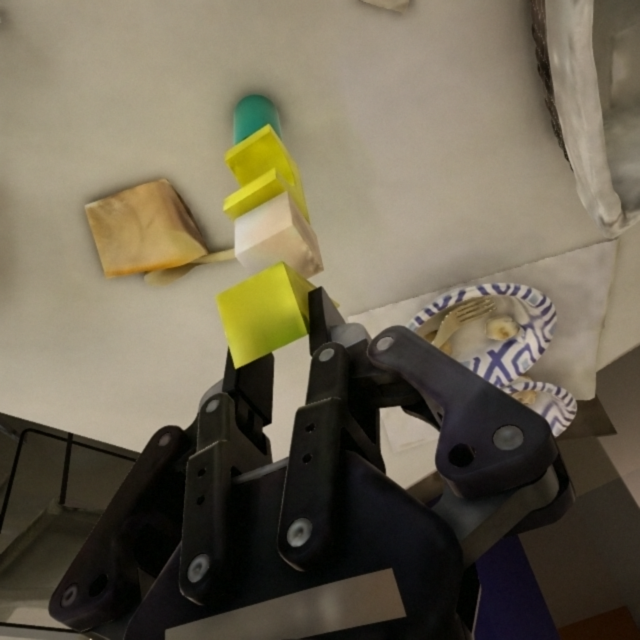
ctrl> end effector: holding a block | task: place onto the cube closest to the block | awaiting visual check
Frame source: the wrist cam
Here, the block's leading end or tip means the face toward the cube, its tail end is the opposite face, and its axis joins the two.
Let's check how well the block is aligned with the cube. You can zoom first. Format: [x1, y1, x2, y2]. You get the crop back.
[120, 180, 350, 410]
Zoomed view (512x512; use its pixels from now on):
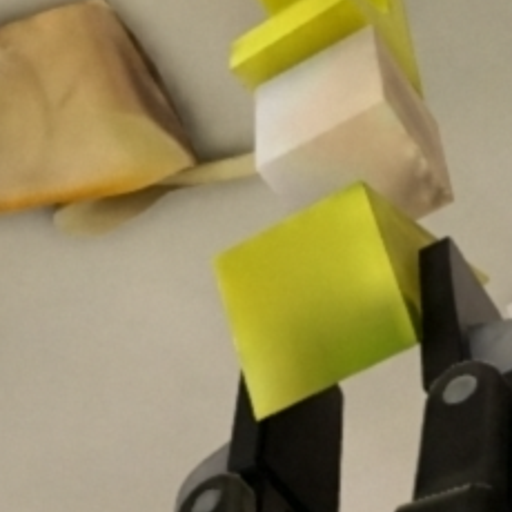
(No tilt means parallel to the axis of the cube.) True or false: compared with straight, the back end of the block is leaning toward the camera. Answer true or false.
false
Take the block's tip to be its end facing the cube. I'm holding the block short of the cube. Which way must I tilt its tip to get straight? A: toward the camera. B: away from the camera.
B
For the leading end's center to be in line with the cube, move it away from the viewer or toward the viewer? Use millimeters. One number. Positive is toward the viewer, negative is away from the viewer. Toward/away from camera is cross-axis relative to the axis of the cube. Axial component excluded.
7
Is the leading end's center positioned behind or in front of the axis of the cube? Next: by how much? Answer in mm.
Behind, 7 mm
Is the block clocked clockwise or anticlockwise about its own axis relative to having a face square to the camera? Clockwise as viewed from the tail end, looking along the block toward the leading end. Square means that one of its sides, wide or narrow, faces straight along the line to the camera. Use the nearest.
Anticlockwise
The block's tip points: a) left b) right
a
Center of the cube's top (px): (357, 186)
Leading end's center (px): (366, 269)
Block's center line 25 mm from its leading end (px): (407, 390)
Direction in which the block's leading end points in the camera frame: [-0.32, -0.88, 0.35]
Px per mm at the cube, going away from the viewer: 4.2
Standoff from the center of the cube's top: 17 mm
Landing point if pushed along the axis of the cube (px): (359, 214)
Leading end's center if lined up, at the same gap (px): (364, 241)
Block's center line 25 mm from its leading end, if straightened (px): (377, 365)
